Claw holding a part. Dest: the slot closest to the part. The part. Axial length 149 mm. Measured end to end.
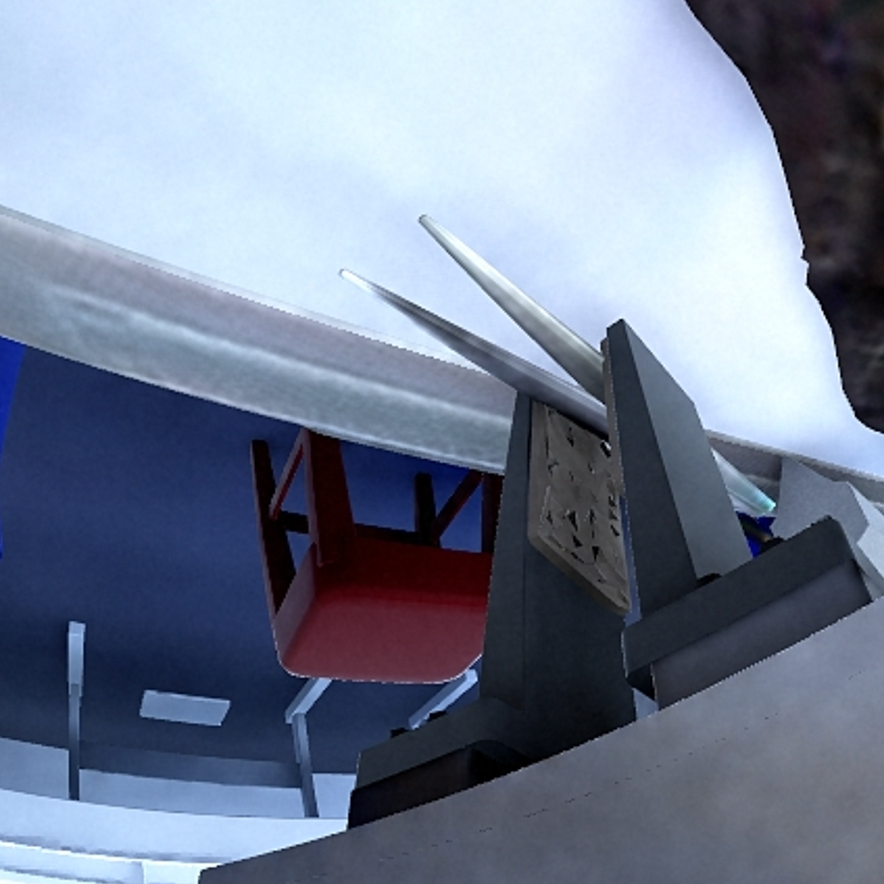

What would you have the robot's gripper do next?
Swing the part's tail end 2° left and 2° up in the image, pivoting on its leading end. Shift the part 7.8 mm right and 0.6 mm up in the image. Then guide it straight in.

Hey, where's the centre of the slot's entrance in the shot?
(818, 525)

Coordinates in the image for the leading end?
(765, 511)

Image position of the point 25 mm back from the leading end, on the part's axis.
(730, 488)

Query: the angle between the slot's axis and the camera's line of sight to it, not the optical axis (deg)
26

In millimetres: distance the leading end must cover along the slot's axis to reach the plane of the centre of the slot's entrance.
24.3 mm

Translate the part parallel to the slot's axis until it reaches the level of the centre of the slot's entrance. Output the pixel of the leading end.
(795, 531)

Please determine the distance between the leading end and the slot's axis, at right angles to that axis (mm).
7.8

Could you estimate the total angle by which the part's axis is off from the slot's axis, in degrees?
3
